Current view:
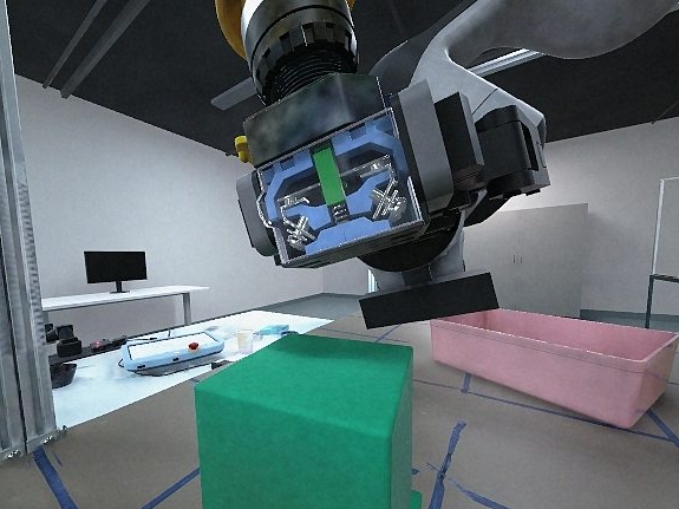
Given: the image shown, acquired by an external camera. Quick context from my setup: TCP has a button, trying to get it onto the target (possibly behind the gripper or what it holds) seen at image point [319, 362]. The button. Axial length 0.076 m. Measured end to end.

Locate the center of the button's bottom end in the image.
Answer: [356, 252]

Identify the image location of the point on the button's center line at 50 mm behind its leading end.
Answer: [309, 74]

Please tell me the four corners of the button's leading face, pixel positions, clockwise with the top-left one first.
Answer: [276, 269], [433, 221], [423, 237], [311, 270]

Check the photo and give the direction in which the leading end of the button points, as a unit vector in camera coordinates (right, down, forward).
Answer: [0.25, 0.97, -0.04]

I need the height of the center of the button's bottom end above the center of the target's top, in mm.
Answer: 31.2 mm

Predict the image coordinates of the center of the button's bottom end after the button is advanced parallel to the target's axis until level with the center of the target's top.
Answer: [357, 366]

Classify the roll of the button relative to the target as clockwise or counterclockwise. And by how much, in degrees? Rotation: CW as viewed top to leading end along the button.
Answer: counterclockwise, 7°

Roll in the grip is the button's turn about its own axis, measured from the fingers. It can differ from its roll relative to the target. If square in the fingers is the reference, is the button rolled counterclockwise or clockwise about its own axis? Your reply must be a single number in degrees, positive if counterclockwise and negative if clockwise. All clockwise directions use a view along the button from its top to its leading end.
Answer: 7

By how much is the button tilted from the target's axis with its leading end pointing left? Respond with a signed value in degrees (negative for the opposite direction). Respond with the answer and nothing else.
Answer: -14

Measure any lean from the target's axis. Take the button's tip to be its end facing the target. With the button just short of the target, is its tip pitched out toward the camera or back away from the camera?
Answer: Out toward the camera

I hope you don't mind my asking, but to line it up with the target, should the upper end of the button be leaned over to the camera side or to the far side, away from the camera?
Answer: Camera side

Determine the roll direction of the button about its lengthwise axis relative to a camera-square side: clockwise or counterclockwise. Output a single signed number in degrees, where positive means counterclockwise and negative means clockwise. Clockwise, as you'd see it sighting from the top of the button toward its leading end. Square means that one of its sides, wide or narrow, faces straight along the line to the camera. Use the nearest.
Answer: -8

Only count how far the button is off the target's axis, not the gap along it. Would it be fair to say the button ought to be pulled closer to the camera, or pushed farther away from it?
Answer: pushed

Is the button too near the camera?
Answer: Yes

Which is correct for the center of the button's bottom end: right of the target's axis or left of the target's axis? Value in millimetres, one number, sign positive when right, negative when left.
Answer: 10.7

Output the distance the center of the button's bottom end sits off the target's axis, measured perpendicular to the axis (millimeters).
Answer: 11.1 mm
